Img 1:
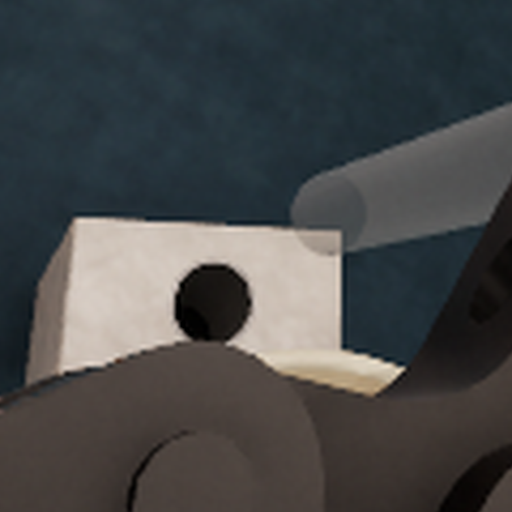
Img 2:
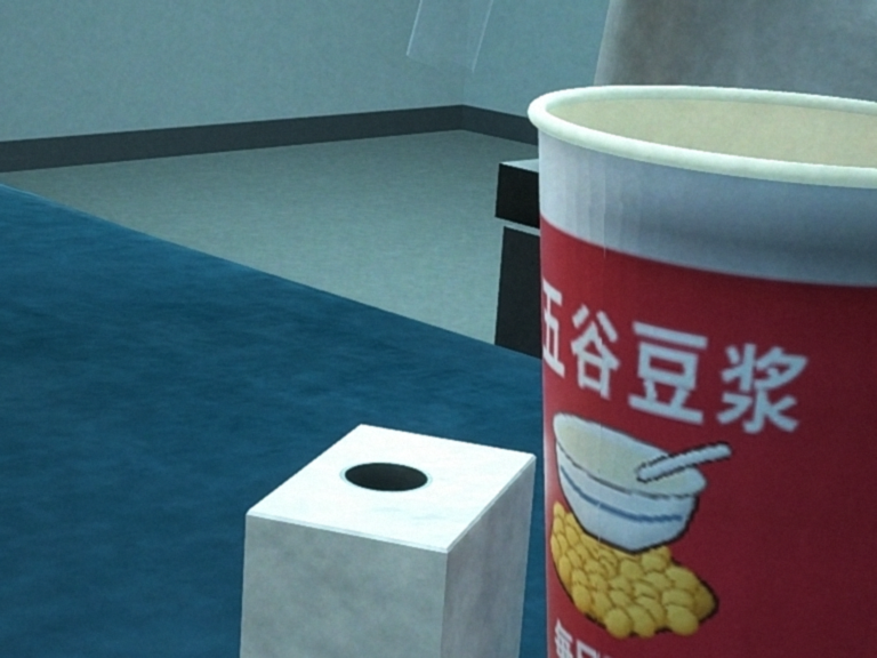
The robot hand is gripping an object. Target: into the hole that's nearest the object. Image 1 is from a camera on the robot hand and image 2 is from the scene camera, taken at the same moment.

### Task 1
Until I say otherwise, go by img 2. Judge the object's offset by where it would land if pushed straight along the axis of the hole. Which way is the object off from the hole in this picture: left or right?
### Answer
right
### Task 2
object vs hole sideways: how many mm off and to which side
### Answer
4.4 mm, right
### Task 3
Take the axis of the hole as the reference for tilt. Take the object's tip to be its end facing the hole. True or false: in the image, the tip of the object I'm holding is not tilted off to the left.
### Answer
False
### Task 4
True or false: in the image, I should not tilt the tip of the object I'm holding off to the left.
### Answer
True
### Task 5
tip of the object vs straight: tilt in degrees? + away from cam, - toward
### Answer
+2°
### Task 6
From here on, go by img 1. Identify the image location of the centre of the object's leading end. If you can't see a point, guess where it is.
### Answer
(329, 213)
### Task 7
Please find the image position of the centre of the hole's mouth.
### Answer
(212, 303)
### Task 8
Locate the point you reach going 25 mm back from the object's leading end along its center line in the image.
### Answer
(392, 195)
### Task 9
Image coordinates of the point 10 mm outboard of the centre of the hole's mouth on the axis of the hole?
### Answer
(226, 289)
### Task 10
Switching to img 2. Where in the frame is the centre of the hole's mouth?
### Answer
(386, 476)
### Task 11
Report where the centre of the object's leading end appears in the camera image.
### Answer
(440, 62)
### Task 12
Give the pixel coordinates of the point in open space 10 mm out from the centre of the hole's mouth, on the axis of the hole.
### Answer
(389, 421)
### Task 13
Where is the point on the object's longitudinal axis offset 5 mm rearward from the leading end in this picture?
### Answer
(448, 32)
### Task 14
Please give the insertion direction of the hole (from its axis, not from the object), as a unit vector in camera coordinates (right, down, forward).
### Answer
[-0.07, 0.96, 0.26]
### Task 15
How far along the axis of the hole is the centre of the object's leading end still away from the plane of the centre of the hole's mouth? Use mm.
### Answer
71.3 mm
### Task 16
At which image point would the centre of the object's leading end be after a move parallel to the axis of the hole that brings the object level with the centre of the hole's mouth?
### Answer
(411, 482)
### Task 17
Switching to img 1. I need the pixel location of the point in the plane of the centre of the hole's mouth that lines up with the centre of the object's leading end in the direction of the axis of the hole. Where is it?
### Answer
(208, 331)
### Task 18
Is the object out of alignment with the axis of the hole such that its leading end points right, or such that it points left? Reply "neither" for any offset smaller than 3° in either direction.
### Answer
neither
